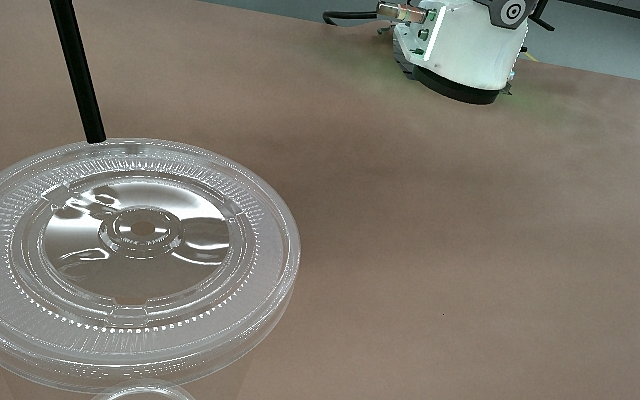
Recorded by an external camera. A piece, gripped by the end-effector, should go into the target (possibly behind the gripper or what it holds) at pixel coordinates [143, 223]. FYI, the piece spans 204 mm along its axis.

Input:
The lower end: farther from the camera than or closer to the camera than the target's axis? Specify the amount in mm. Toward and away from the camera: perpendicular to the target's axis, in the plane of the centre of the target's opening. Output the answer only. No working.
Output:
Farther, 25.5 mm

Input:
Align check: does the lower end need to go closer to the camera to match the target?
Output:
Yes

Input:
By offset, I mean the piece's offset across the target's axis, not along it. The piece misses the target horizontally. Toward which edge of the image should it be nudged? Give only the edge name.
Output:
right

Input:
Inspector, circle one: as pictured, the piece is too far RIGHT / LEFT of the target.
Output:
Left

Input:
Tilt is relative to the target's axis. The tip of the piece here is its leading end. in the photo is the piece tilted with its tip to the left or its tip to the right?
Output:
right

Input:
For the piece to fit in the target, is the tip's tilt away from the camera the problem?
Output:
No

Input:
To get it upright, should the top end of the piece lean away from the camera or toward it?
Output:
toward

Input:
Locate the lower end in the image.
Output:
(97, 141)

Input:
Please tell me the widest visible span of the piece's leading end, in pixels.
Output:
19 px

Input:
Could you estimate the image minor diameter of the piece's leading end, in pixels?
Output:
4 px

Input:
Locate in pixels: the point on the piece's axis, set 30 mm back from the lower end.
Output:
(71, 43)

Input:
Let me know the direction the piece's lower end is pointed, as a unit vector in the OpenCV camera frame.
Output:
[0.06, 0.91, 0.40]

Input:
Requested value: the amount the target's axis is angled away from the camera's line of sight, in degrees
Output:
48 degrees

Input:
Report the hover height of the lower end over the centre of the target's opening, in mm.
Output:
13.3 mm

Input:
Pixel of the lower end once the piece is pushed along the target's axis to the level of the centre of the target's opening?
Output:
(98, 174)
